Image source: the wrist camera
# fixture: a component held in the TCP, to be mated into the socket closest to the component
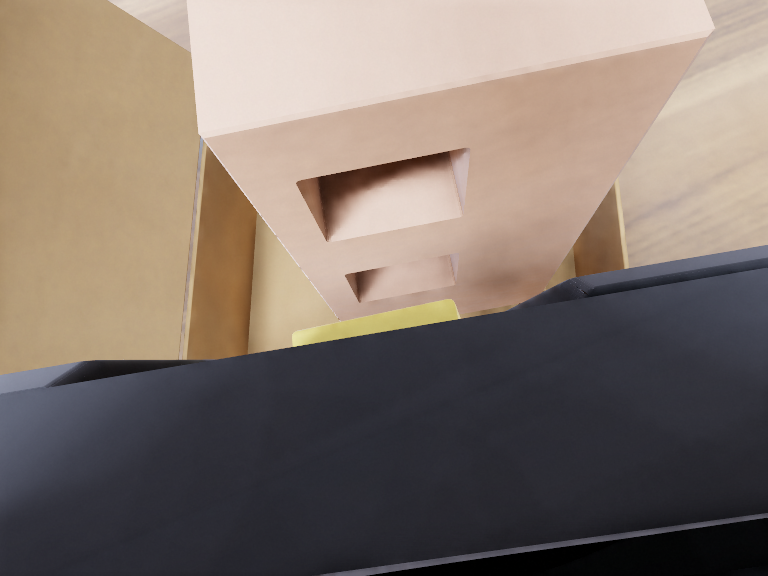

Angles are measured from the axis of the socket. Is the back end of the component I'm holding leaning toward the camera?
Yes.

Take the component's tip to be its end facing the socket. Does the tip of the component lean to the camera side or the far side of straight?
It leans to the far side, by 5.2°.

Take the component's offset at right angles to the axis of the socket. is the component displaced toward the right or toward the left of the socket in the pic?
toward the left

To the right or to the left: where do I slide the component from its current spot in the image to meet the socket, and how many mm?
To the right, 5.1 mm
